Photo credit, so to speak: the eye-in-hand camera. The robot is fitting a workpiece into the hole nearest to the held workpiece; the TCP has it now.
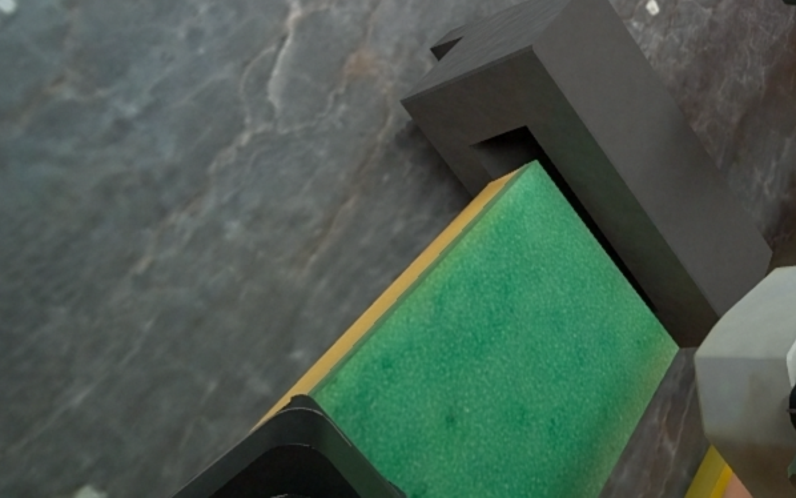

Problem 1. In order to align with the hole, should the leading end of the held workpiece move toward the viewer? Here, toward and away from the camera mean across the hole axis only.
Yes

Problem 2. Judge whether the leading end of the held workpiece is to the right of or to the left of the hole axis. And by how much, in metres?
Right, 0.010 m

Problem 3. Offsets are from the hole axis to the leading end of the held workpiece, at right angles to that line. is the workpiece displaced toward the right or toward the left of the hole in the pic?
toward the right

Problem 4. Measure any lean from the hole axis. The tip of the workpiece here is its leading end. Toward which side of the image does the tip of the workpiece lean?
Right

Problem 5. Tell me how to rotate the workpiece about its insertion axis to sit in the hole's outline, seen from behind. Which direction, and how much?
Clockwise, 7 degrees

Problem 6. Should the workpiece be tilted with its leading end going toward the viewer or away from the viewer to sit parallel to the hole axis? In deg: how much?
0 degrees
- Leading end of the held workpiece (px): x=584, y=262
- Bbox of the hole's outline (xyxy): [467, 125, 660, 318]
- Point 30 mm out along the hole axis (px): x=516, y=306
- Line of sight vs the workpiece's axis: 54 degrees
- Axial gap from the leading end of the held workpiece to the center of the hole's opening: 0.005 m
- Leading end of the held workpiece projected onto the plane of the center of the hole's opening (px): x=590, y=251
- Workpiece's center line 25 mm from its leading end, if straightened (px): x=545, y=330
